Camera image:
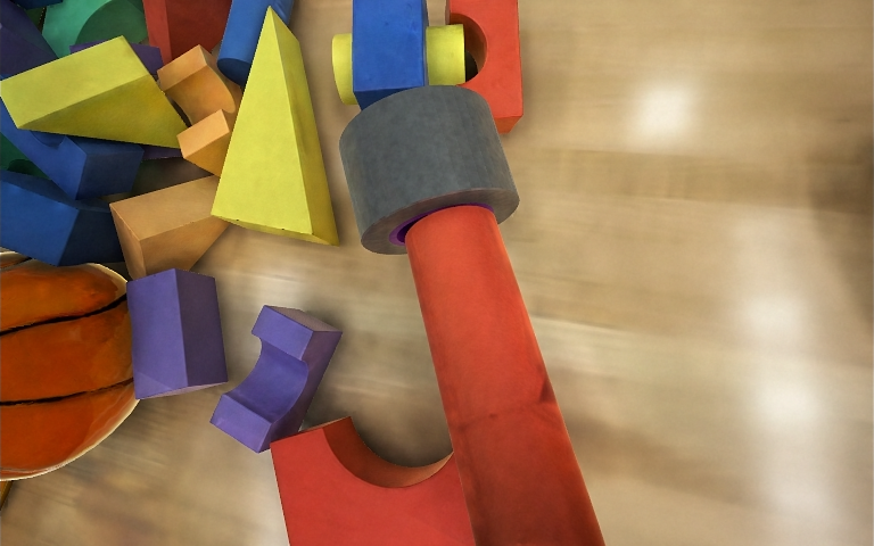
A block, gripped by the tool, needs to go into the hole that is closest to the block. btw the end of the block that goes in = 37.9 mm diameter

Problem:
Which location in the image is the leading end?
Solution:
[450, 230]
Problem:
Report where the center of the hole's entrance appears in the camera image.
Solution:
[441, 226]
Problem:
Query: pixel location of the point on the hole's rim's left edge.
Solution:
[397, 239]
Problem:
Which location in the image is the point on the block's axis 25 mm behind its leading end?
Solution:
[465, 287]
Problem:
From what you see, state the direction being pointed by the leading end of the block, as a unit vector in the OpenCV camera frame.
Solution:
[-0.23, -0.90, 0.38]
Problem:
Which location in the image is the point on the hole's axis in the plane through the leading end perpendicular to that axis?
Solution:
[444, 237]
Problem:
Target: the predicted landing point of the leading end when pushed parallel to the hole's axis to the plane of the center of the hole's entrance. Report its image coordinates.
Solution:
[446, 219]
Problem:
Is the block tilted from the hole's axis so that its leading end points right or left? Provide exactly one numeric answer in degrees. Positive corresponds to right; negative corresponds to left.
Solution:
+0.3
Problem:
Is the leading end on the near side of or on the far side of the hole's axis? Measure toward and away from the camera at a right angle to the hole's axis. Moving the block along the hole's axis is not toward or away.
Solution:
Near side
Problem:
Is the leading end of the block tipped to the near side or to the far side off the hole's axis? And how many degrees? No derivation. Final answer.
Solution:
10.7 degrees to the far side
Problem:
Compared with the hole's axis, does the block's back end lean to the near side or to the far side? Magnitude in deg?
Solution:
10.7 degrees to the near side
